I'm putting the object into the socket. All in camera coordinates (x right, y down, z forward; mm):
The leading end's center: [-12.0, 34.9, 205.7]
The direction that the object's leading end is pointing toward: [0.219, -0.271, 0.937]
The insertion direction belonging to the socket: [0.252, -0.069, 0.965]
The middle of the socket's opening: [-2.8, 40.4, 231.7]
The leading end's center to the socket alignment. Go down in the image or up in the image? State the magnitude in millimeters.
7 mm down
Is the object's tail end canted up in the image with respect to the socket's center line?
No
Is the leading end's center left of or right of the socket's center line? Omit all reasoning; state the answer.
Left
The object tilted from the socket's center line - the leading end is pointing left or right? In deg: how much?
2 degrees left
